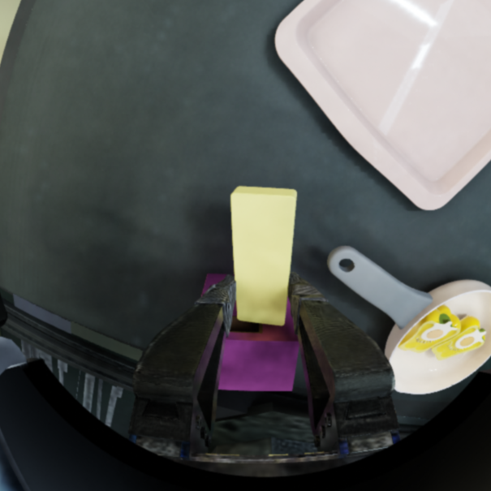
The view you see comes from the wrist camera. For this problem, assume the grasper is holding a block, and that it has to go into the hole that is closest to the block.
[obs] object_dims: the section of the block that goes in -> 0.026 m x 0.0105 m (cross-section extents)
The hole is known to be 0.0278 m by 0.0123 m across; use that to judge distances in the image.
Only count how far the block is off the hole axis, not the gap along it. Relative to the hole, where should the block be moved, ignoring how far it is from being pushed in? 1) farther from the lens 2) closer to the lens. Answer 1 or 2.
2
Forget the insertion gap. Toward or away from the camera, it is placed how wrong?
Too far away from the camera
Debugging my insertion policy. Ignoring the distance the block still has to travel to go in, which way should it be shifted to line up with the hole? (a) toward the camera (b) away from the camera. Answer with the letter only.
a
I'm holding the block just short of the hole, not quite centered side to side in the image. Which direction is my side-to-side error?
Rightward.
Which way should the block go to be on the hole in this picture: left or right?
left
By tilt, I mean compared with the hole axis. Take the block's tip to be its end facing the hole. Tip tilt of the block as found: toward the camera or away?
As found, the tip is tilted 8° away from the camera.
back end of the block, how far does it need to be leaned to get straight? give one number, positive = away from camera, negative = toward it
+8°
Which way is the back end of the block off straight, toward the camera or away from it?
Toward the camera, by 8°.
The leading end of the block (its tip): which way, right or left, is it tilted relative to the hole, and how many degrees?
Right, 2°
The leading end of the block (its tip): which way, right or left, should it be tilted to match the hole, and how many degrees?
Left, 2°
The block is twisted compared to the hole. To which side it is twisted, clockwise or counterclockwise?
Clockwise
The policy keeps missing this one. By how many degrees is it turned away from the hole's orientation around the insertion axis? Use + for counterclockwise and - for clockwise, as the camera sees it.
-9°
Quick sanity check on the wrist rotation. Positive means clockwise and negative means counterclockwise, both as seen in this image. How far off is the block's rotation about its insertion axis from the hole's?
9°
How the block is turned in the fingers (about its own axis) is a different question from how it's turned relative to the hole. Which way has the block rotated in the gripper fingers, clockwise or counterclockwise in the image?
Clockwise
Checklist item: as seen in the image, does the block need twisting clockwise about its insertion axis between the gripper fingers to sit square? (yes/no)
No
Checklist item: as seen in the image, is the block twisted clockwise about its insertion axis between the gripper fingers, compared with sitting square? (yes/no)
Yes
